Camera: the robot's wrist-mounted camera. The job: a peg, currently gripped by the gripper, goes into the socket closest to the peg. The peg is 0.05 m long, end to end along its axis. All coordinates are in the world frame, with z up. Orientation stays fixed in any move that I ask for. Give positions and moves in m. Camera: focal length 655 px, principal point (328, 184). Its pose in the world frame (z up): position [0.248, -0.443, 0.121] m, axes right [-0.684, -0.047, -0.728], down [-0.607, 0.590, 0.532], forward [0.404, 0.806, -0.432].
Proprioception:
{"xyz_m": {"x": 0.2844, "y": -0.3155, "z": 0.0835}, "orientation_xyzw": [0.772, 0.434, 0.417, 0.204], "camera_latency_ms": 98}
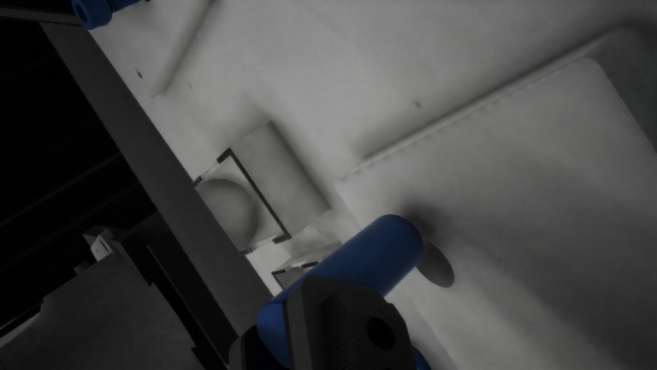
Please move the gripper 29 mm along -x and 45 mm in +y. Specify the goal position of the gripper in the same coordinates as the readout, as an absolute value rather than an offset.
{"x": 0.2554, "y": -0.2705, "z": 0.0835}

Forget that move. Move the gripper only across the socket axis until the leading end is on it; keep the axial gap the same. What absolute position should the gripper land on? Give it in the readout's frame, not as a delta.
{"x": 0.2767, "y": -0.3063, "z": 0.0835}

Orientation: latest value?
[0.772, 0.434, 0.417, 0.204]
